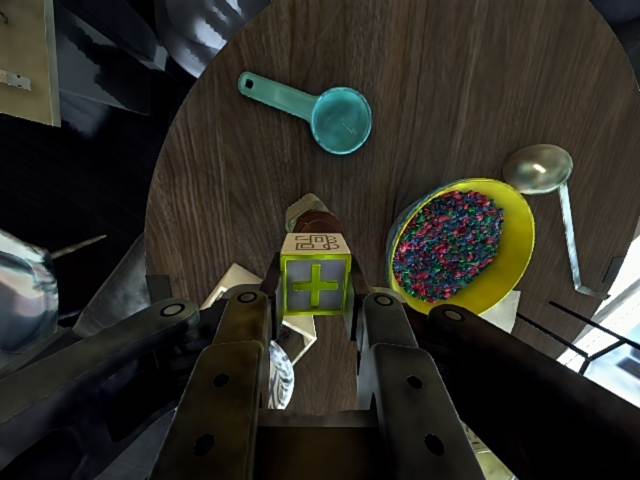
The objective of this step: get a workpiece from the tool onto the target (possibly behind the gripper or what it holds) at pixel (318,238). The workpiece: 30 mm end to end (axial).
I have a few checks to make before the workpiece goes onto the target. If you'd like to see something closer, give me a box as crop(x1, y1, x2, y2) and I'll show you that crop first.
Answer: crop(230, 170, 380, 320)
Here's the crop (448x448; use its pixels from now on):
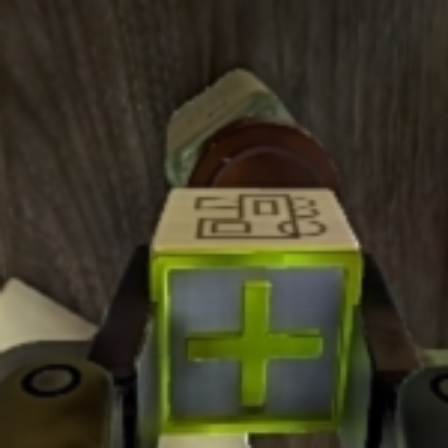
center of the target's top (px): [264, 204]
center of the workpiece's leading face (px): [250, 264]
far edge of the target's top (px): [289, 273]
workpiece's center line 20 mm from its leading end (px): [252, 315]
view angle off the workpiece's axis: 23°
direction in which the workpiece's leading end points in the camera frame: [-0.04, -0.31, 0.95]
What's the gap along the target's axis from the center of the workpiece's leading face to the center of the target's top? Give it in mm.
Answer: Unclear at this size: roughly 52 to 71 mm. A closer look would settle it.
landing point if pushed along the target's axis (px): [225, 178]
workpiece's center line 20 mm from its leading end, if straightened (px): [265, 314]
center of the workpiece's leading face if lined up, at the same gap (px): [306, 299]
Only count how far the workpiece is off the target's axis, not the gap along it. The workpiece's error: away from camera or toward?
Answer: Toward the camera.
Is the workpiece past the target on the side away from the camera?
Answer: No
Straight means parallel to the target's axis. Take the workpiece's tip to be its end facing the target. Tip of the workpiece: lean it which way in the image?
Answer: Left
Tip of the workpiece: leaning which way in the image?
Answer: Right
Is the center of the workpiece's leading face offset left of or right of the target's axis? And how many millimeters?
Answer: left, 7 mm
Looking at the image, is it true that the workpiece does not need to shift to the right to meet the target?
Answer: No
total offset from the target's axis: 13 mm
